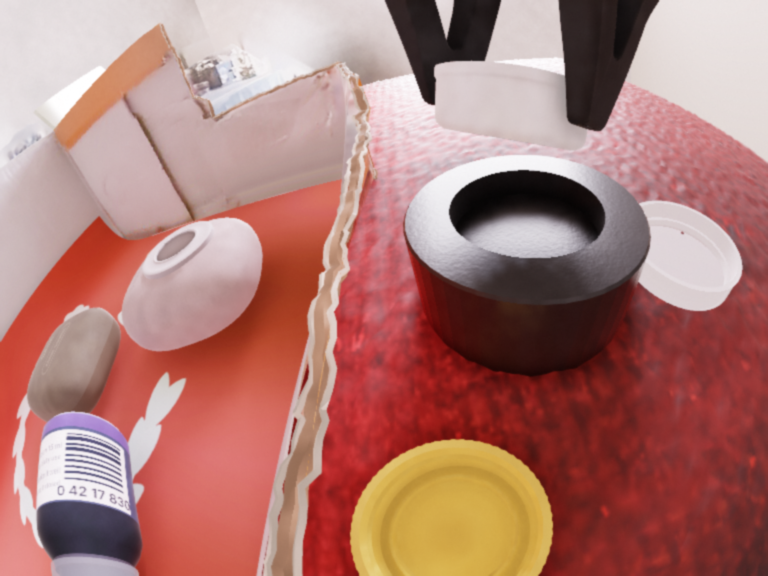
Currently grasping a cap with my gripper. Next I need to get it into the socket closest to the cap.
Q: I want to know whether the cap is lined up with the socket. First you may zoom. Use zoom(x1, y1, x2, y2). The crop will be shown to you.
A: zoom(340, 70, 660, 390)
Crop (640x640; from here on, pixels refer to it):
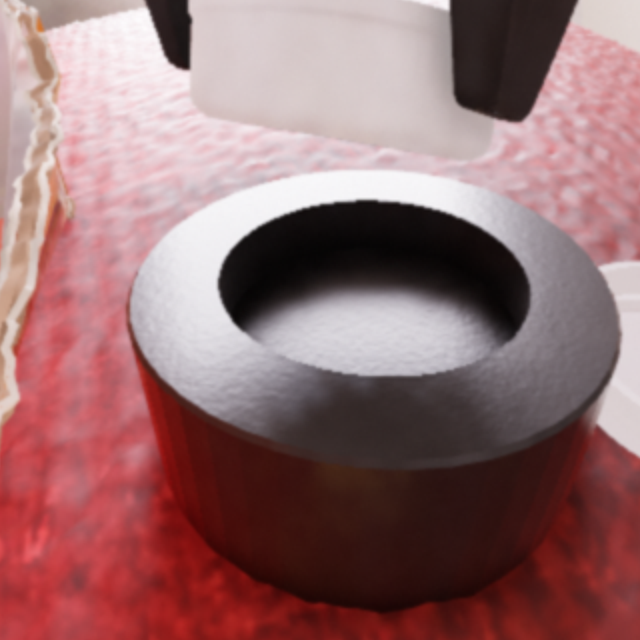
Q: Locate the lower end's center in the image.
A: (338, 132)
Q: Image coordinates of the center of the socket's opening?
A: (374, 271)
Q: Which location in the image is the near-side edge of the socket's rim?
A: (376, 376)
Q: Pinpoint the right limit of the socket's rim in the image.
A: (527, 278)
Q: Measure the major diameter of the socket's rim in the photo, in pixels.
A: 312 px
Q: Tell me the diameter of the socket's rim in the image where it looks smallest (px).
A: 175 px
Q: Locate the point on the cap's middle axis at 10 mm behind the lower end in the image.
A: (347, 45)
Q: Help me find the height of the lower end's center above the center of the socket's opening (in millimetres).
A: 16.8 mm
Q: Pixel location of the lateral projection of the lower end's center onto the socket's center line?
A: (371, 140)
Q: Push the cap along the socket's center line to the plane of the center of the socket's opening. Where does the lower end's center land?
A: (346, 259)
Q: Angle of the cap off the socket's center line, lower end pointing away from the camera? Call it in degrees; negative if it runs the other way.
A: -18
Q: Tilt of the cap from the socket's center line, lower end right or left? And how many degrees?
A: Left, 11 degrees
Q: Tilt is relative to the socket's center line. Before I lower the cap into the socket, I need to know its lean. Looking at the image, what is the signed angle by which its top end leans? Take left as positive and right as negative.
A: -11°
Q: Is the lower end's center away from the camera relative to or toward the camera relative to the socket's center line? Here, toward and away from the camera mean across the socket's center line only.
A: Away
